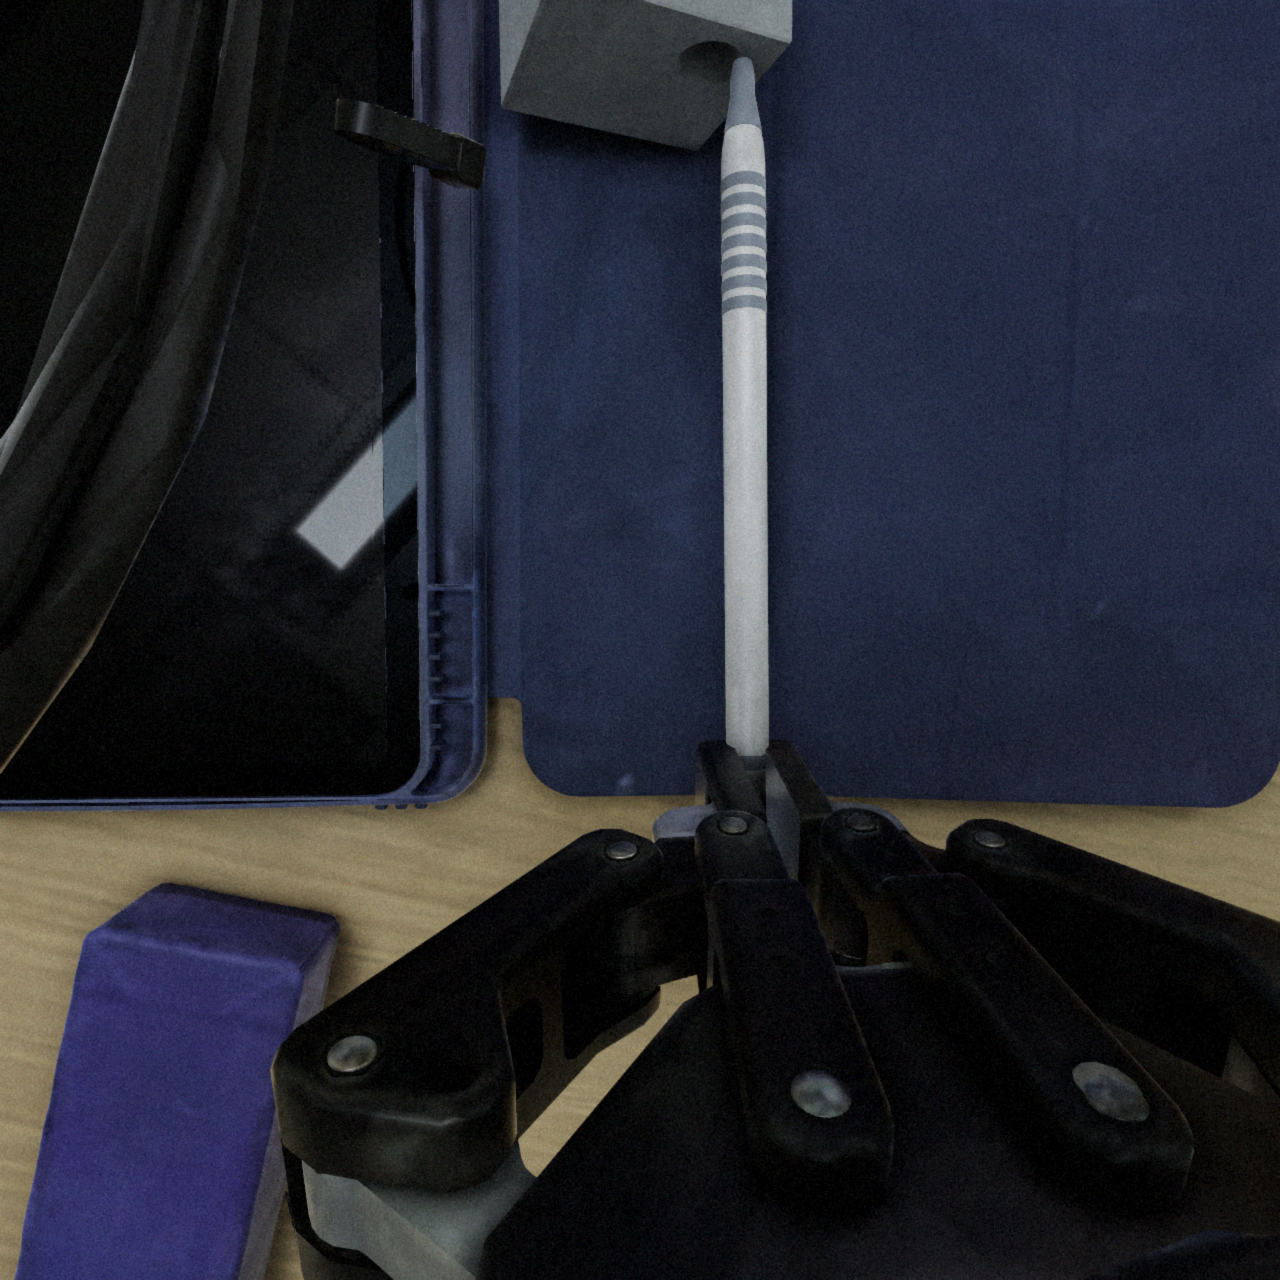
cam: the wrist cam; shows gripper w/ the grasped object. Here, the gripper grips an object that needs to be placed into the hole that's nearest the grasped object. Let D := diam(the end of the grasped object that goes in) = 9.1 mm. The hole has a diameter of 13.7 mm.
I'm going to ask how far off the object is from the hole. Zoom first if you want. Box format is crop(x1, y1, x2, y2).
crop(600, 0, 890, 290)
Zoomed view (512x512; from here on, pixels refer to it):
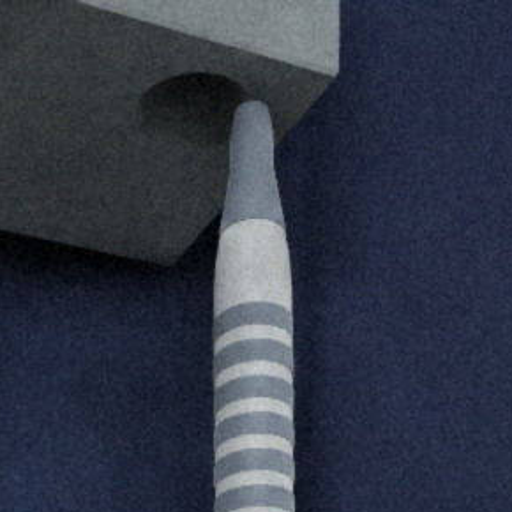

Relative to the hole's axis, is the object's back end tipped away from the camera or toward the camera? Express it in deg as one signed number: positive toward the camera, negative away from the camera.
2

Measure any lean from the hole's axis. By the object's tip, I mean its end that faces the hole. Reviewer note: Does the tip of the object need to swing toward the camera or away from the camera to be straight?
The tip needs to swing 2° toward the camera.

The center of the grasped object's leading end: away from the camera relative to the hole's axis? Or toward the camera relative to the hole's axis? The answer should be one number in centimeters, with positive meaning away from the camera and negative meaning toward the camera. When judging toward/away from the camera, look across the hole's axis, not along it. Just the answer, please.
-0.34

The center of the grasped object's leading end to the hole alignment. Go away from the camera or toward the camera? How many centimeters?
Away, 0.34 cm

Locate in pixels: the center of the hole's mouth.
[193, 112]

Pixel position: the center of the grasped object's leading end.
[251, 107]

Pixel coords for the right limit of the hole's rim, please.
[252, 108]

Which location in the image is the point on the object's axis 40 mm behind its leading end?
[254, 464]

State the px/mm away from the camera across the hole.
5.6

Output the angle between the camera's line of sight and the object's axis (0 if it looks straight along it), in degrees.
56°

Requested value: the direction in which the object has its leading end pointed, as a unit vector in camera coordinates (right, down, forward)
[-0.02, -1.00, -0.04]

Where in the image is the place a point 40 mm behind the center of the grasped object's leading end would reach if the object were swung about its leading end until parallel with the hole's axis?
[250, 469]

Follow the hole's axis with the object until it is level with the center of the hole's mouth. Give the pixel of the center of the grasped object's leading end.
[251, 88]
